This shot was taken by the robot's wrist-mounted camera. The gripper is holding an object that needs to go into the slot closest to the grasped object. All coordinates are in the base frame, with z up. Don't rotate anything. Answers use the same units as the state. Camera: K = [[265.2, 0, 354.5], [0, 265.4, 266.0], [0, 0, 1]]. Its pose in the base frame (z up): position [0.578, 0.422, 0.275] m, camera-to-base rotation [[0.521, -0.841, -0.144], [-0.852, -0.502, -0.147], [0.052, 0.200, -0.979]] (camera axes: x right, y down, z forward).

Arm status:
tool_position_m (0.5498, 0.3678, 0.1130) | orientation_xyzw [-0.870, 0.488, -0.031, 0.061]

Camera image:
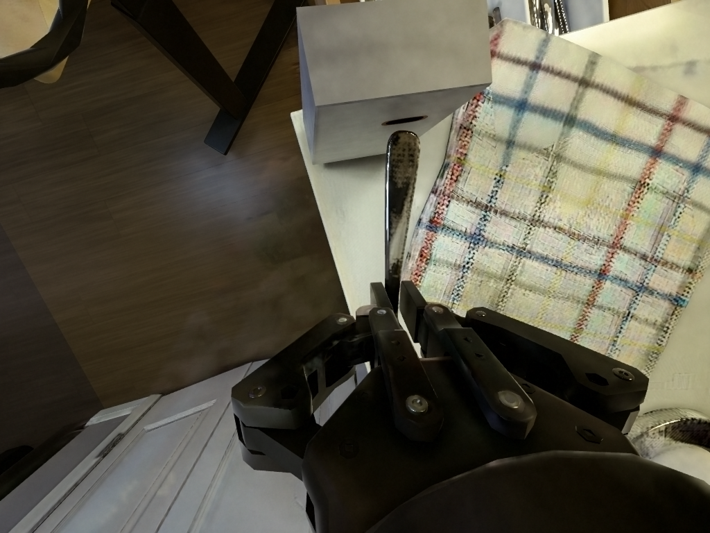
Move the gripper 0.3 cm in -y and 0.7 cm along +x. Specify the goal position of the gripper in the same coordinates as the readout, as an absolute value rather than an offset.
(0.5568, 0.3648, 0.1130)
